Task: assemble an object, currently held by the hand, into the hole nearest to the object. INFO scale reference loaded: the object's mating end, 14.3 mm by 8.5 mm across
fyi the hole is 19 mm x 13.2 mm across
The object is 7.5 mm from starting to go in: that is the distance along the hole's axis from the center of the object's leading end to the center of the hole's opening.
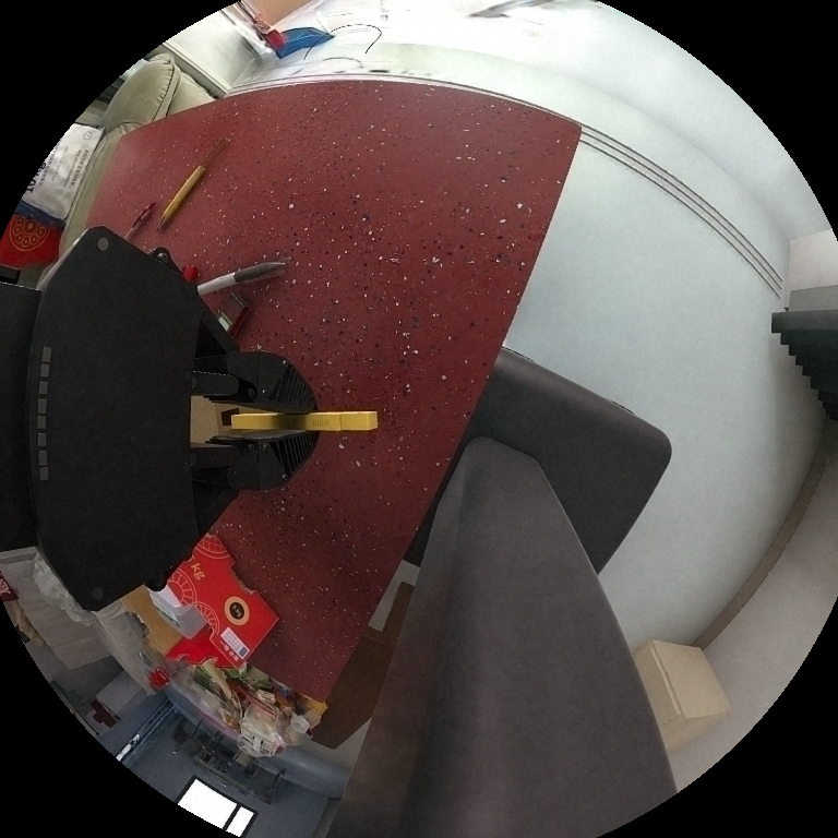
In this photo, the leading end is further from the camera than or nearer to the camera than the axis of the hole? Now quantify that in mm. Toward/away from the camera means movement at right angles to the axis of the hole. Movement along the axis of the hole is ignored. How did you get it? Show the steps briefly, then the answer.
Leading end at (238, 420), hole at (231, 419)
Gap along the axis ≈ 7.5 mm
Pushed straight in, it lands at (231, 421)
Its miss has a component of 0.2 px nearer to the camera
Scale that way ≈ 0.96 px/mm
Offset = 0.2 / 0.96 = 0.2 mm
Answer: Nearer, 0.2 mm
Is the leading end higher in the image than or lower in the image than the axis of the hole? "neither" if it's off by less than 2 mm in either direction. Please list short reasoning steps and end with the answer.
Leading end at (238, 420), hole at (231, 419)
Gap along the axis ≈ 7.5 mm
Pushed straight in, it lands at (231, 421)
Its miss has a component of 1.9 px toward the bottom of the picture
Scale that way ≈ 1.45 px/mm
Offset = 1.9 / 1.45 = 1.3 mm
Answer: neither
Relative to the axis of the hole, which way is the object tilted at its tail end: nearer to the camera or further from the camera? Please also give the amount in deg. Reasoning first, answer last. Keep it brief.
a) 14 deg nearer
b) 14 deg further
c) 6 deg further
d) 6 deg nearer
If it were straight, the object would be seen about 47° from end-on
It's seen about 41° from end-on
Its tail end leans 47 - 41 = 6° nearer to the camera, so its leading end points further from the camera
Answer: d
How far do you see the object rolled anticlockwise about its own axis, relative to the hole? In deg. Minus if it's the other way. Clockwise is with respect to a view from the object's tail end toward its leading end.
-5
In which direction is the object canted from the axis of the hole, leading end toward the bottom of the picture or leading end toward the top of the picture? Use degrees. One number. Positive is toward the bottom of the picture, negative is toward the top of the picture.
-1
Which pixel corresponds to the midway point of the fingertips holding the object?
(299, 421)
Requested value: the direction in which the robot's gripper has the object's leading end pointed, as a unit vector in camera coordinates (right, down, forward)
[-0.96, 0.00, 0.28]
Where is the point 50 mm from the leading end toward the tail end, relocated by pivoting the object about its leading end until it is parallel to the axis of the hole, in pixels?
(297, 419)
